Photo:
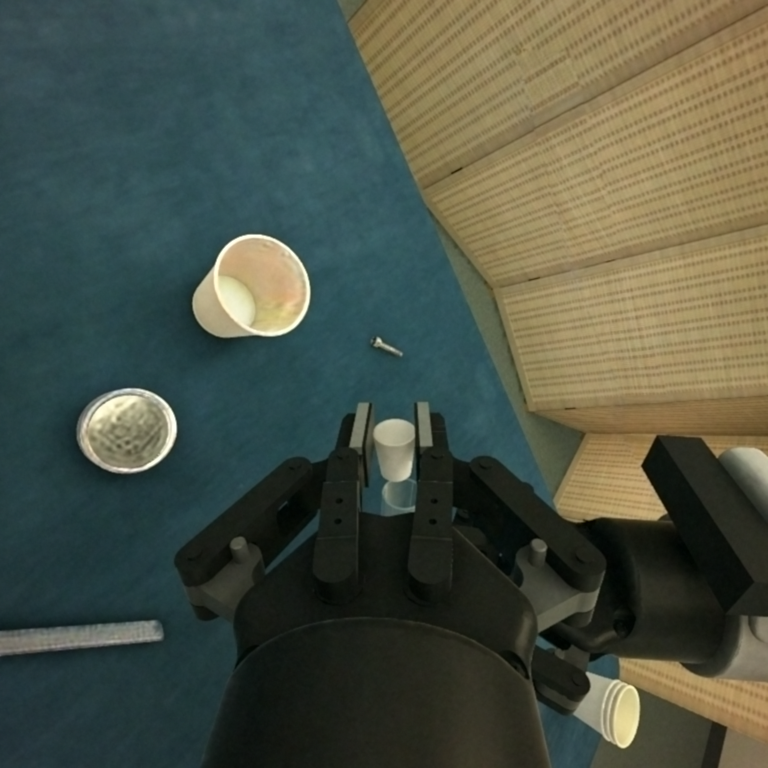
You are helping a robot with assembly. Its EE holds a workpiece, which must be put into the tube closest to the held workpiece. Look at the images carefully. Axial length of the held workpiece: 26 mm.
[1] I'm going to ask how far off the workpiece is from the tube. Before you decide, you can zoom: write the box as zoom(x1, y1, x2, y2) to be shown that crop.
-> zoom(350, 420, 470, 540)
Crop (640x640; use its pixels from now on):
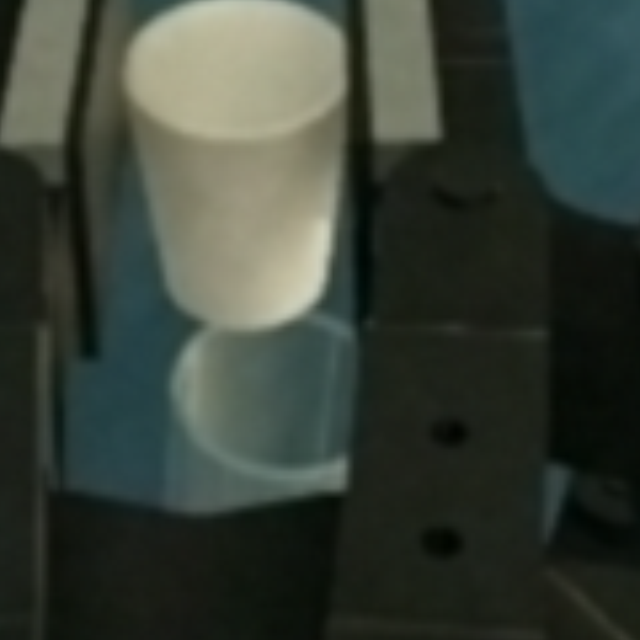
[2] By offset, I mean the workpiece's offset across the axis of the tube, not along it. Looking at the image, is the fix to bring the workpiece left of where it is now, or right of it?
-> The fix is to bring it right.
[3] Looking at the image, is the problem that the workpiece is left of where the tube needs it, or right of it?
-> It's left of it.
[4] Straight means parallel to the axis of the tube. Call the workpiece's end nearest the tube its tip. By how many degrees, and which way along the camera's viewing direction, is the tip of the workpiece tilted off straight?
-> 2° toward the camera
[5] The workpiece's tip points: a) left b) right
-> b
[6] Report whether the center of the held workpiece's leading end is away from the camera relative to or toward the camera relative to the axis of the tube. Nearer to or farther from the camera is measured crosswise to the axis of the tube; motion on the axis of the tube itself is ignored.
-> away
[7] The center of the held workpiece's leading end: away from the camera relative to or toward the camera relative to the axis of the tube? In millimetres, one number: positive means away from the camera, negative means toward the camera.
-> 8
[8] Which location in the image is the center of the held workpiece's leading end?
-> (245, 277)
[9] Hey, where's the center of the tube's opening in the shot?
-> (283, 386)
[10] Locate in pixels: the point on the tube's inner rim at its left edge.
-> (184, 374)
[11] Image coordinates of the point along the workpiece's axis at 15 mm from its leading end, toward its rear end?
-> (241, 156)
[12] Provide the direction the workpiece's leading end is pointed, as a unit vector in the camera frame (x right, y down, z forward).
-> [0.04, 0.84, 0.54]
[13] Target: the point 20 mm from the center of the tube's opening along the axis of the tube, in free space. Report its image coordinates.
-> (299, 234)
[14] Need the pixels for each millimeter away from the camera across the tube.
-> 8.1
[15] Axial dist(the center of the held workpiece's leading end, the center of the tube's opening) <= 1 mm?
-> no
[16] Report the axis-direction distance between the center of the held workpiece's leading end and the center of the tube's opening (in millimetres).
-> 6
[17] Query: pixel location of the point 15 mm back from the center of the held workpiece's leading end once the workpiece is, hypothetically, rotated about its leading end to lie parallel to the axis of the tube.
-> (256, 162)
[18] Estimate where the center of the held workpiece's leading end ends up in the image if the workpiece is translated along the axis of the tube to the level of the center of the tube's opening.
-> (241, 318)
